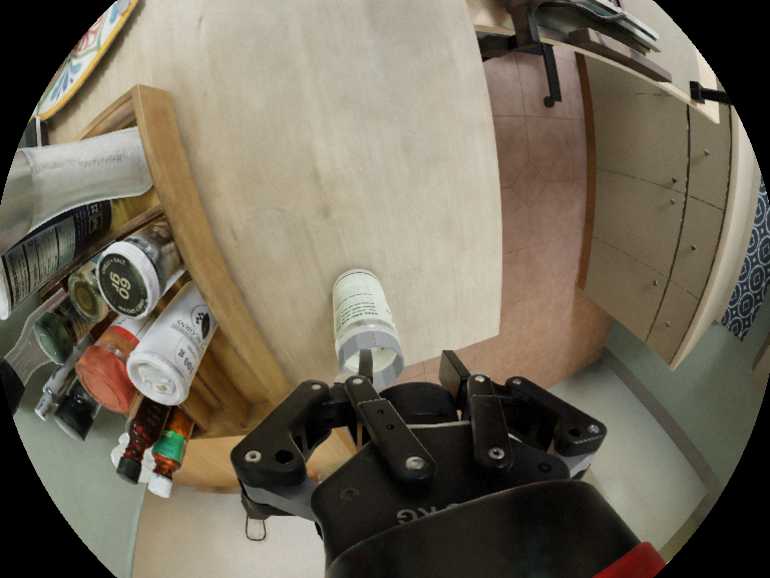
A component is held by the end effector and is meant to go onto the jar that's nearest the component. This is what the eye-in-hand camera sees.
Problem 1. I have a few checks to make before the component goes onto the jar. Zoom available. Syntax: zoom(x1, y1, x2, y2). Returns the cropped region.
zoom(330, 300, 500, 470)
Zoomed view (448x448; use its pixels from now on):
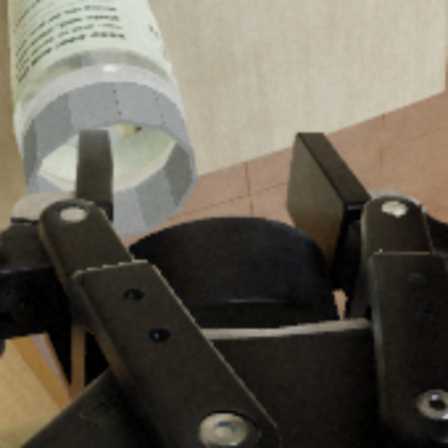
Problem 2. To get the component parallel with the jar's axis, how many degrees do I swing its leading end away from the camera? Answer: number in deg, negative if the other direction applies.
0.0
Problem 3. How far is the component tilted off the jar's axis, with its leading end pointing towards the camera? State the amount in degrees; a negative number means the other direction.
0.0
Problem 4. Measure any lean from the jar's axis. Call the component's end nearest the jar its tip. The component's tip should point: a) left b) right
a
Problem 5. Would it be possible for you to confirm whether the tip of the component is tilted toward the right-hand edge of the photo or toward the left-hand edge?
It is tilted toward the right-hand edge.
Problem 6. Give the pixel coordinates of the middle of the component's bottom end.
(213, 287)
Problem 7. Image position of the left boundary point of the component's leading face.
(100, 303)
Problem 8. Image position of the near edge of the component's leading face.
(198, 218)
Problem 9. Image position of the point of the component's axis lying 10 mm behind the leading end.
(218, 326)
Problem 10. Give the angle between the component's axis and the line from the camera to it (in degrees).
56.7°
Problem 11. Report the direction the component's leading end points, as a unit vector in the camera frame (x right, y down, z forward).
[-0.05, -0.51, 0.86]
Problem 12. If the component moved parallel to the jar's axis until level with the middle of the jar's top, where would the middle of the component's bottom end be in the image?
(174, 170)
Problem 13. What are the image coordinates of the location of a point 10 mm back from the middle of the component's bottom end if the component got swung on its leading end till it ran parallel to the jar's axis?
(225, 325)
